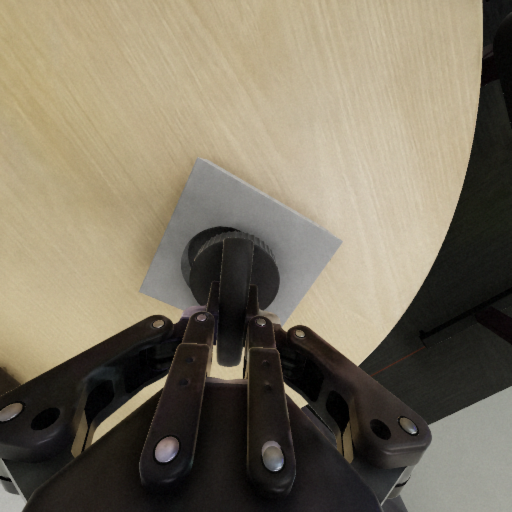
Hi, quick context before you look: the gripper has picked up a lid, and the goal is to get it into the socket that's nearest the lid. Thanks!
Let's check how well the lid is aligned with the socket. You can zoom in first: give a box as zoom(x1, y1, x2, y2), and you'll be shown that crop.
zoom(100, 140, 320, 360)
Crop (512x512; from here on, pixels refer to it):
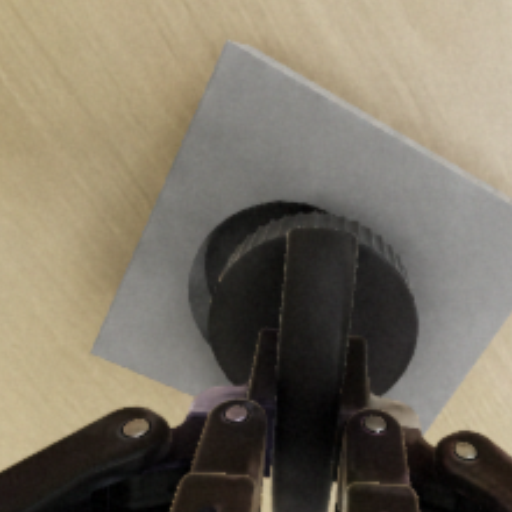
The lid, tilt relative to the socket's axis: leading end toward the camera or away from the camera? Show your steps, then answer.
If it were straight, the lid would be seen about 25° from end-on
It's seen about 26° from end-on
Its tail end leans 26 - 25 = 1° away from the camera, so its leading end points toward the camera
=> Toward
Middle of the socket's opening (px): (287, 297)
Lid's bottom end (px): (316, 304)
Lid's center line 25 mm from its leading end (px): (313, 339)
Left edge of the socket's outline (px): (187, 281)
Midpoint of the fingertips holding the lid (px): (312, 361)
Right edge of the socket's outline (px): (383, 311)
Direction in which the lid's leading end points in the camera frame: [-0.05, -0.39, 0.92]
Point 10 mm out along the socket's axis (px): (284, 308)
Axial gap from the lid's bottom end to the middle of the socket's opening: 5.0 mm
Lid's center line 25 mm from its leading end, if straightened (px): (313, 337)
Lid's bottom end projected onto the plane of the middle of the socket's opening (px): (317, 298)
